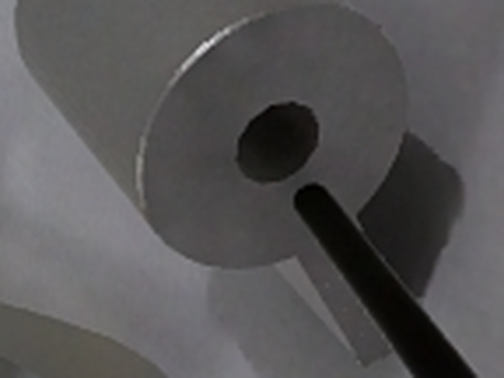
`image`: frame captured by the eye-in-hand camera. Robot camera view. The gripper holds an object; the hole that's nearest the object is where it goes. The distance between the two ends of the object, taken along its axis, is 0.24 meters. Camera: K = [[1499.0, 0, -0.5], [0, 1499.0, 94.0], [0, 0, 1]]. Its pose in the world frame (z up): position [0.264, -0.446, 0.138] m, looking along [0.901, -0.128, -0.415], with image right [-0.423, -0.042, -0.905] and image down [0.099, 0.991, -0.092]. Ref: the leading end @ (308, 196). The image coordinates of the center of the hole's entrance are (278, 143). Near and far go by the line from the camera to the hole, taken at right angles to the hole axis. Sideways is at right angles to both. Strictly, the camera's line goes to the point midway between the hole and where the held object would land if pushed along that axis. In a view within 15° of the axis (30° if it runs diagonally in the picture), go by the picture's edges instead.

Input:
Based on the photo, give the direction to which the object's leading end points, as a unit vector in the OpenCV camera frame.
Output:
[-0.19, -0.43, 0.88]
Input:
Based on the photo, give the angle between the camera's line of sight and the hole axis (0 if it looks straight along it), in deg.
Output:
42°
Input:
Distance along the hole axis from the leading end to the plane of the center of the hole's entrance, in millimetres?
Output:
3 mm
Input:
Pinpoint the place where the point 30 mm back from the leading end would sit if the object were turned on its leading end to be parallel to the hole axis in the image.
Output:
(456, 346)
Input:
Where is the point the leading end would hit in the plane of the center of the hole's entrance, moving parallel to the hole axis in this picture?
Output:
(297, 185)
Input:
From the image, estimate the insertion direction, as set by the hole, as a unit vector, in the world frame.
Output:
[0.84, -0.54, 0.00]
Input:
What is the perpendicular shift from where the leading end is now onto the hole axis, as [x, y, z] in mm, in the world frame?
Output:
[-2.9, -4.4, 4.9]
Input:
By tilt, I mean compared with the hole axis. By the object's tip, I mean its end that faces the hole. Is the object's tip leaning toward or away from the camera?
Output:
It's leaning away from the camera.
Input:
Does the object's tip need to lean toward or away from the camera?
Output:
It needs to lean toward the camera.
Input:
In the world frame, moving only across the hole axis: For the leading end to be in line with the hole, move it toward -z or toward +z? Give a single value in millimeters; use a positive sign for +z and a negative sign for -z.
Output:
5
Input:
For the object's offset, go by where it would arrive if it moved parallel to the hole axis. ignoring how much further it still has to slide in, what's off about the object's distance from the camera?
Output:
it's too far
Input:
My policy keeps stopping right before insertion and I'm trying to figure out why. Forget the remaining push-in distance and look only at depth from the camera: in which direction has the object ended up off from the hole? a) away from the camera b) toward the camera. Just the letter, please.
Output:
a
